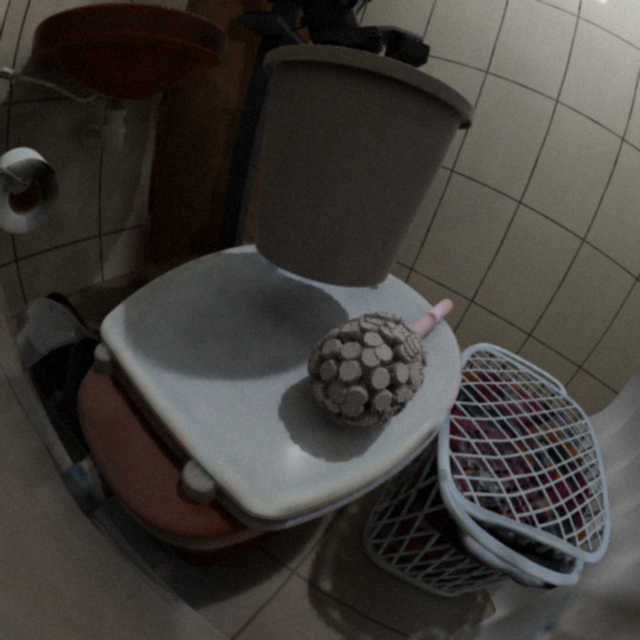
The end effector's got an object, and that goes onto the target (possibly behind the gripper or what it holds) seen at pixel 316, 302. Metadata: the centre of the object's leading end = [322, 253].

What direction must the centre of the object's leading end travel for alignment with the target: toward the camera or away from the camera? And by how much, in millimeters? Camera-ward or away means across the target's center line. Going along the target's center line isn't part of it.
Hard to tell from this view: somewhere between 11.0 mm away and 22.0 mm away. A closer look or another angle would help.
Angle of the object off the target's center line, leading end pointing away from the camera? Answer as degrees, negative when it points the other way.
0
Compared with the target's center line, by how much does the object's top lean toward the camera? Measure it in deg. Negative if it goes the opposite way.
0
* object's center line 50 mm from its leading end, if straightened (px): [336, 206]
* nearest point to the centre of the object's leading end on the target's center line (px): [332, 250]
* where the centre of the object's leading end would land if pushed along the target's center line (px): [306, 308]
